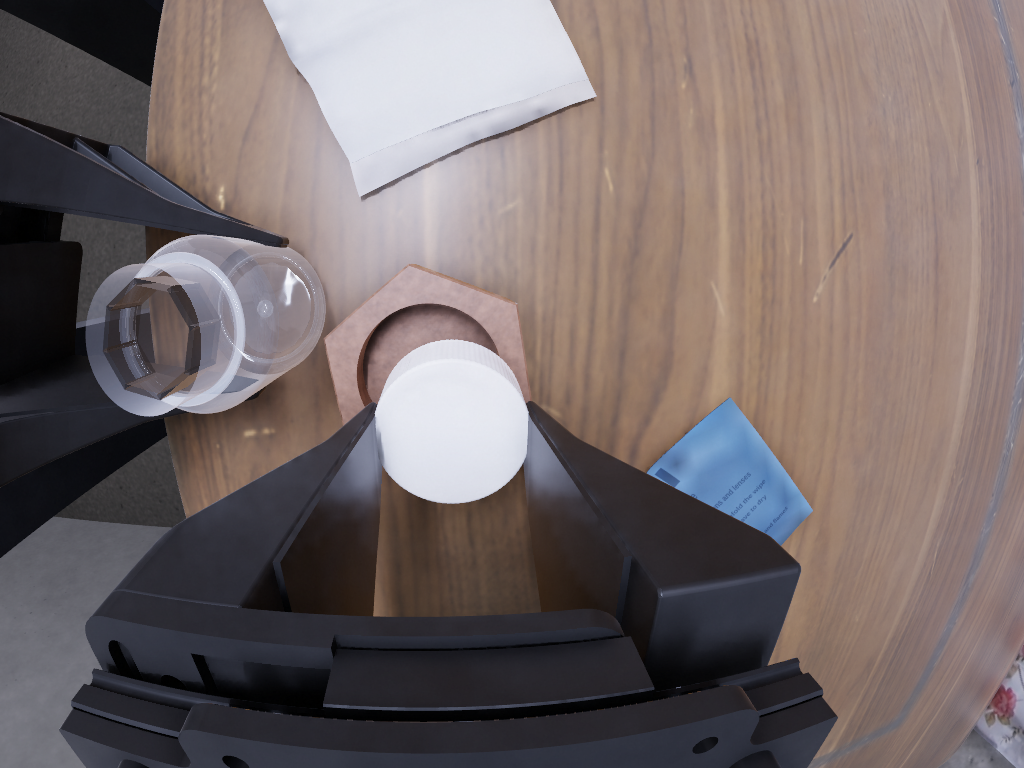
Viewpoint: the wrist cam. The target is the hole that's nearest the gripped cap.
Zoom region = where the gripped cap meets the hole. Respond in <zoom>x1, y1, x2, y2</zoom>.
<zoom>270, 190, 650, 570</zoom>
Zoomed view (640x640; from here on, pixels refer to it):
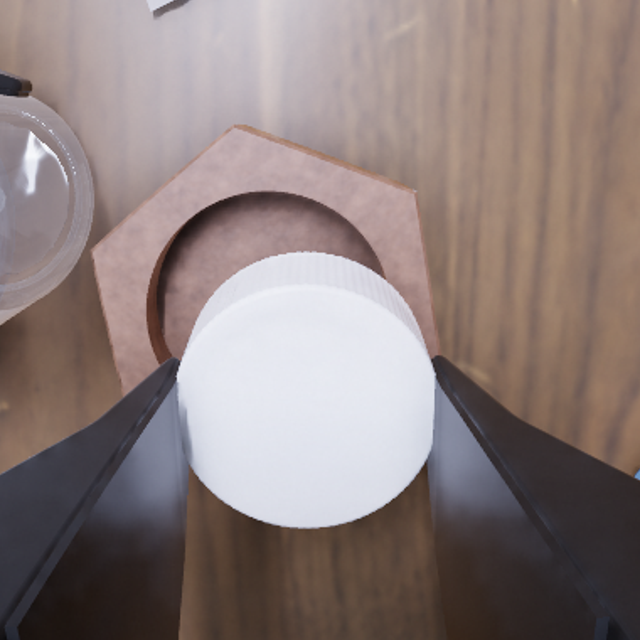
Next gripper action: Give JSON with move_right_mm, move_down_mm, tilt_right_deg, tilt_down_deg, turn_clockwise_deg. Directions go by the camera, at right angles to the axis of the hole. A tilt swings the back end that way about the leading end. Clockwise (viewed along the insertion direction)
{"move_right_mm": -6.6, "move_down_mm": -5.0, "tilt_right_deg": 0, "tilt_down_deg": -6, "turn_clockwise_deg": 0}
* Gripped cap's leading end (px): [306, 367]
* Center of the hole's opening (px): [267, 315]
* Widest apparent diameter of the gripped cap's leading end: 237 px
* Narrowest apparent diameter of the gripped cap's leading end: 220 px
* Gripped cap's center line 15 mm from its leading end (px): [306, 407]
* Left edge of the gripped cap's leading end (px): [188, 370]
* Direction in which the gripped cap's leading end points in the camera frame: [-0.11, -0.32, 0.94]
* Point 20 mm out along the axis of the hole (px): [261, 343]
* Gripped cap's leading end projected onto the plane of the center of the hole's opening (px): [306, 341]
